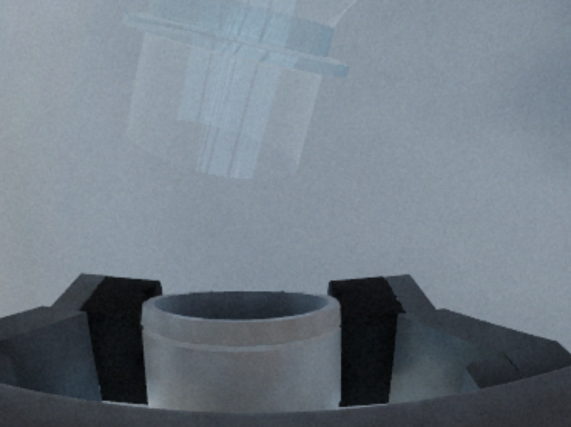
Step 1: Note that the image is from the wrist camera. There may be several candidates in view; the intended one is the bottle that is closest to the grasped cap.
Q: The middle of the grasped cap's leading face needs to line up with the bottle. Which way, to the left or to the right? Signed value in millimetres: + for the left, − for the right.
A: +9.8

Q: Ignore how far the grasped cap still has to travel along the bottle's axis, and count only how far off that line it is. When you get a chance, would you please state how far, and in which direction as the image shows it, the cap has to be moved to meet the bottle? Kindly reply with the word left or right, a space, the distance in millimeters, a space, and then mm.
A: left 9.8 mm

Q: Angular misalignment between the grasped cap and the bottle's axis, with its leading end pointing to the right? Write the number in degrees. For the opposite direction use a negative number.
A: -14

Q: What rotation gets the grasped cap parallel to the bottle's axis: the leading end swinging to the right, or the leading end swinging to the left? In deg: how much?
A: 14° right

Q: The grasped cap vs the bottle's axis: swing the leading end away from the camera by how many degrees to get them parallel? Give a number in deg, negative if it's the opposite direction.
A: -24

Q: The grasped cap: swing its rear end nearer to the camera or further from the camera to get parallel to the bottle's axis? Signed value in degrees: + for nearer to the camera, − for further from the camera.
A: -24

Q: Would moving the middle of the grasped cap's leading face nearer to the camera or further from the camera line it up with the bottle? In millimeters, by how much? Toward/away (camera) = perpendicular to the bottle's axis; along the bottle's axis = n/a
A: Hard to tell from this view: probably between 1.0 mm further and 12.0 mm further. A closer look or another angle would help.

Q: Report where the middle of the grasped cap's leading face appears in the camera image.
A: (241, 303)

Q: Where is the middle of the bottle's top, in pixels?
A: (234, 50)

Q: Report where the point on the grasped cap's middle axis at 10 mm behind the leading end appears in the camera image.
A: (242, 361)

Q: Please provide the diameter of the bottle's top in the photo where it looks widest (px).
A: 229

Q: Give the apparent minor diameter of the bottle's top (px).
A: 16

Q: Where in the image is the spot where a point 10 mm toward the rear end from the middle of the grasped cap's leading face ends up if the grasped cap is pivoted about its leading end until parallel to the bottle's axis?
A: (228, 349)

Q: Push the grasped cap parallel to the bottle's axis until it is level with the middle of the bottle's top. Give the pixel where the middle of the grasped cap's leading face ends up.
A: (301, 68)
